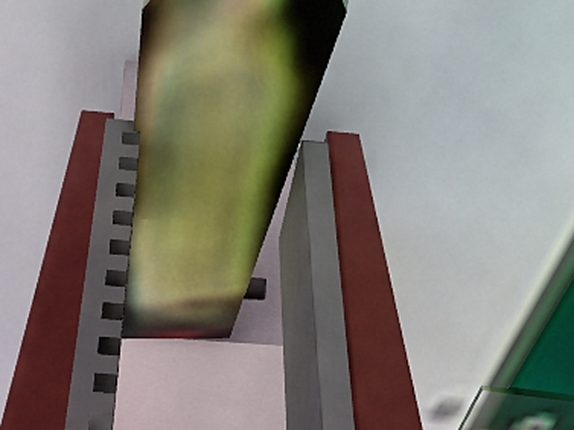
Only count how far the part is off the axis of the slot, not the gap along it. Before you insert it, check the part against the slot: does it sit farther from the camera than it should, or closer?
Closer
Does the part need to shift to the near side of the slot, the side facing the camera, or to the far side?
far
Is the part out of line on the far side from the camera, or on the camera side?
On the camera side, 11 mm.
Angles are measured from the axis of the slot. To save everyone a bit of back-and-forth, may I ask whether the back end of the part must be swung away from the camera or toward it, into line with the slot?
Away
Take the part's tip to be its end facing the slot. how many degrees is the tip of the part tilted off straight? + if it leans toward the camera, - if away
-16.8°
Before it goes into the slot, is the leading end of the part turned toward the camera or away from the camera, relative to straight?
away
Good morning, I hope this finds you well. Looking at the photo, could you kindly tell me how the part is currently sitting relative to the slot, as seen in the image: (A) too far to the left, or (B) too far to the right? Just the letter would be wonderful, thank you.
A
